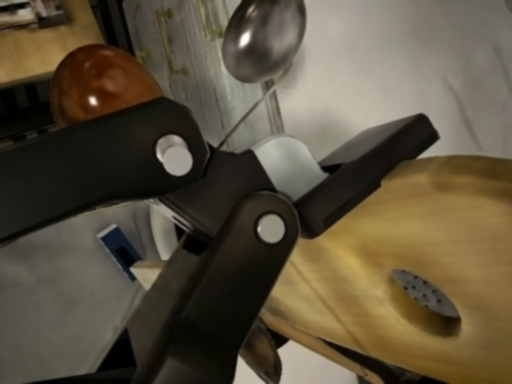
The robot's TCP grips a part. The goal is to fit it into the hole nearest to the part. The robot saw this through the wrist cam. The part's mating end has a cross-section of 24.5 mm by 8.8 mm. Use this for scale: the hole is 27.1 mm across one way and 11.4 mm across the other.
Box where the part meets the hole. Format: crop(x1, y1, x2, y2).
crop(70, 230, 170, 330)
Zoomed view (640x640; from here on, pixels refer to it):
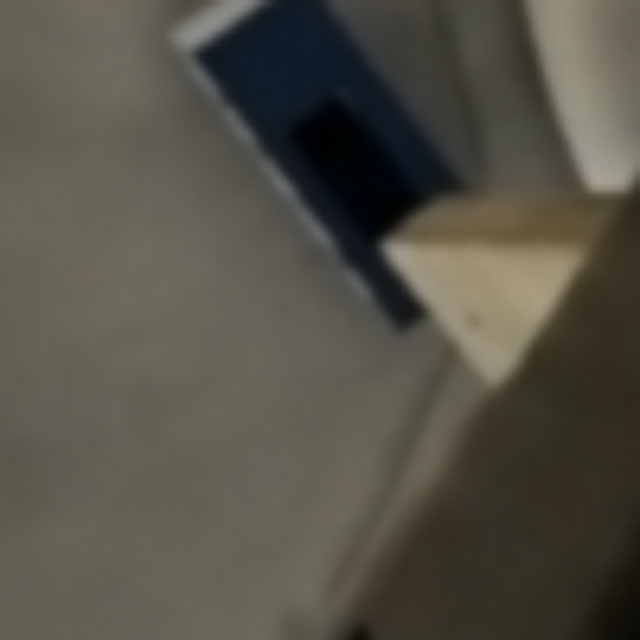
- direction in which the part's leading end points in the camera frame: [-0.49, 0.18, 0.85]
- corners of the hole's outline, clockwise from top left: (284, 132), (344, 89), (440, 218), (382, 262)
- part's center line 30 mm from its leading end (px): (529, 295)

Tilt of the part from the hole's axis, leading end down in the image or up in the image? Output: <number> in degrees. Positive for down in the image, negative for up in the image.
9

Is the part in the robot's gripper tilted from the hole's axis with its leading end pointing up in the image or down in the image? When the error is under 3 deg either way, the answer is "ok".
down

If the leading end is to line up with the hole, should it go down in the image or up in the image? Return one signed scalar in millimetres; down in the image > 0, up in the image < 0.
1.0
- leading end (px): (463, 296)

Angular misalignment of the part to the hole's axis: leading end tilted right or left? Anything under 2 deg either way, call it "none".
left

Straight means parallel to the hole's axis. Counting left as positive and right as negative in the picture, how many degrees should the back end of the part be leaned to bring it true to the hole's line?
4°
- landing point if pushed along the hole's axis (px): (329, 171)
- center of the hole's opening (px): (363, 176)

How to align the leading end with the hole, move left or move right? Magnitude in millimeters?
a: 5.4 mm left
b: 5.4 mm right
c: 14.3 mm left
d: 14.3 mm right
b

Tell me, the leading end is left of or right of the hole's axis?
left
